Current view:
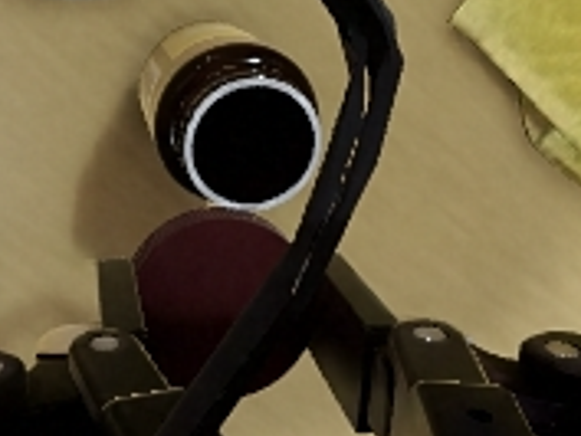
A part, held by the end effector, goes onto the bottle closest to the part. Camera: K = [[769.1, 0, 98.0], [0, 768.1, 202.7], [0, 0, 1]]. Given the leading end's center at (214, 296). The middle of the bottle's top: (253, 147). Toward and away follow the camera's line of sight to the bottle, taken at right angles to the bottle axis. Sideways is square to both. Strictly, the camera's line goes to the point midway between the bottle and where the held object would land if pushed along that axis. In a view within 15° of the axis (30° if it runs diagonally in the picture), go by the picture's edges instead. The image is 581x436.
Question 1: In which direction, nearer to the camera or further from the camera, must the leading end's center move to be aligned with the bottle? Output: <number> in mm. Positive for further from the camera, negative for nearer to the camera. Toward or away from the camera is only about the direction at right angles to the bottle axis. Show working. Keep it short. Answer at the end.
Leading end at (214, 296), bottle at (253, 147)
Gap along the axis ≈ 34.4 mm
Pushed straight on, it lands at (193, 239)
Its miss has a component of 54.0 px further from the camera
Scale that way ≈ 3.59 px/mm
Offset = 54.0 / 3.59 = 15.0 mm
So: -15.0
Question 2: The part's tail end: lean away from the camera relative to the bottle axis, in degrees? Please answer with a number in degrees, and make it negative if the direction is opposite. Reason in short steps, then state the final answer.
If it were straight, the part would be seen about 28° from end-on
It's seen about 22° from end-on
Its tail end leans 28 - 22 = 6° nearer to the camera, so its leading end points further from the camera
So: -6
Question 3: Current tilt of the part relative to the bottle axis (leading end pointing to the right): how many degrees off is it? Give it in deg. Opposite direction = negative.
-4
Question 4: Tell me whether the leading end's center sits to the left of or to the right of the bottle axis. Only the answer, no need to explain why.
Left
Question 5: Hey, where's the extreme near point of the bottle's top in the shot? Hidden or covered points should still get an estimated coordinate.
(222, 86)
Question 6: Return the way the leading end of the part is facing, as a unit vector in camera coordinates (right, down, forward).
[-0.03, -0.21, 0.98]
